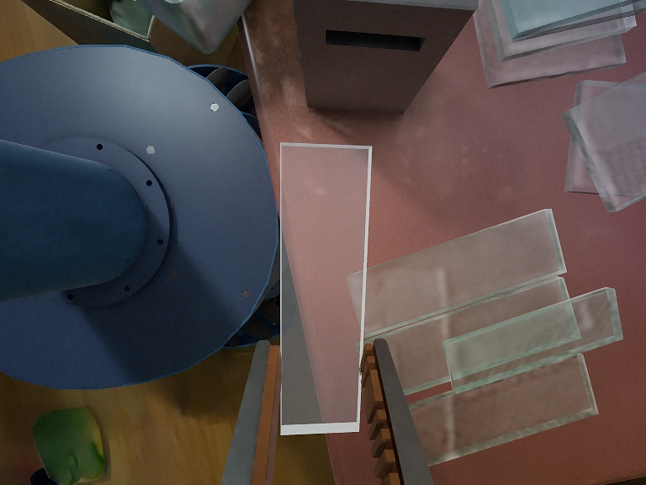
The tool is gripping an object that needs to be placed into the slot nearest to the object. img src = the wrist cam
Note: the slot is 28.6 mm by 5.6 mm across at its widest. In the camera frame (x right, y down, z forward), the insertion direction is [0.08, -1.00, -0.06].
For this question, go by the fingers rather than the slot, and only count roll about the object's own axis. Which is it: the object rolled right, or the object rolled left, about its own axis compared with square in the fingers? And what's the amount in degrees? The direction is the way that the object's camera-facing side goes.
Right, 1°
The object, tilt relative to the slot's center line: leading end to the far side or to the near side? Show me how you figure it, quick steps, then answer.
If it were straight, the object would be seen about 72° from end-on
It's seen about 77° from end-on
Its rear end leans 77 - 72 = 5° to the far side, so its leading end points to the near side
=> Near side
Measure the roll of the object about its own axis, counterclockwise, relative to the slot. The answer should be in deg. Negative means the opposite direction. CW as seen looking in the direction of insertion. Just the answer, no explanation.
-5
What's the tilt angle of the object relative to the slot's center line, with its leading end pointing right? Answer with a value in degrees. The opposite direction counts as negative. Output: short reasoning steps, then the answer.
Leading end at [326, 145]
50 mm back along its center line: [322, 305]
If it were straight, that would be at [313, 309]
The difference has a component of 8.4 px right
At about 3.13 px/mm, that's 8.4 / 3.13 = 2.7 mm
Its rear end leans asin(2.7 / 50) = 3° that way, so its leading end points left
=> -3
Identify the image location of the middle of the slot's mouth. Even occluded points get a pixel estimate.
[373, 40]
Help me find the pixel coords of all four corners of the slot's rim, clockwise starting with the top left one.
[325, 29], [426, 37], [419, 51], [325, 44]
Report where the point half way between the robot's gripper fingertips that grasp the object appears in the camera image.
[321, 355]
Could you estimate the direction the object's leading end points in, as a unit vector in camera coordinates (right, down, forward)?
[0.02, -0.99, -0.14]
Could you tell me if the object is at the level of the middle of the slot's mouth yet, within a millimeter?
No
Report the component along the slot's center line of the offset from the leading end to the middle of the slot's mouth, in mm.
30.9 mm
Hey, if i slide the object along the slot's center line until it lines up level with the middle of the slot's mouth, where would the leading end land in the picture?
[334, 38]
